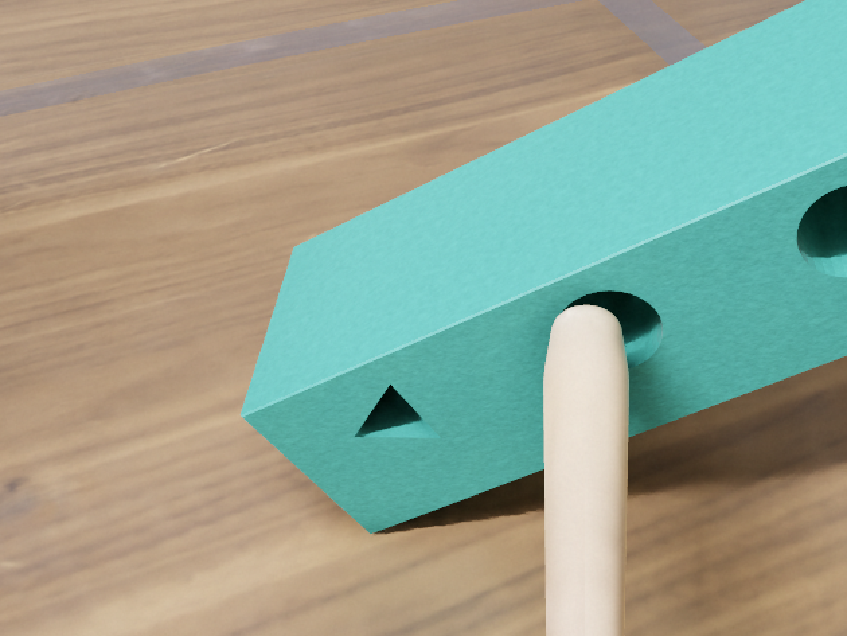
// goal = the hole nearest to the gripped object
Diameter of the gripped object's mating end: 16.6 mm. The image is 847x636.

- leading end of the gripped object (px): [586, 319]
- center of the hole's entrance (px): [609, 332]
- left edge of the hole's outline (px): [554, 333]
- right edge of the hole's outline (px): [663, 331]
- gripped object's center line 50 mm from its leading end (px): [585, 546]
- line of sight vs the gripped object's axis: 53°
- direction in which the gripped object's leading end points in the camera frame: [-0.01, -0.80, 0.60]
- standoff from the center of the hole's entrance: 1.9 mm
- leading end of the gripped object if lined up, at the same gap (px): [609, 338]
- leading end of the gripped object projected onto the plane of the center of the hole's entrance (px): [586, 313]
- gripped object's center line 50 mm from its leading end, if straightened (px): [587, 514]
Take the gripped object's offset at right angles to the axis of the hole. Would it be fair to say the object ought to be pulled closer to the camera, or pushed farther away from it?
pushed
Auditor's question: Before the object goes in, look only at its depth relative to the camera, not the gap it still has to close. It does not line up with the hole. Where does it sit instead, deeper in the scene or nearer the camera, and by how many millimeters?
Nearer the camera, 5.5 mm
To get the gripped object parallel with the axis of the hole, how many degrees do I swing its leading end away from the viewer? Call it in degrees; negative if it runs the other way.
12
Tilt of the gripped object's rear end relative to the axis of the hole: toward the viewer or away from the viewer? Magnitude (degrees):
away, 12°
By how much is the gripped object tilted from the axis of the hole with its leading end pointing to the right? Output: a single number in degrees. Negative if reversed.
1
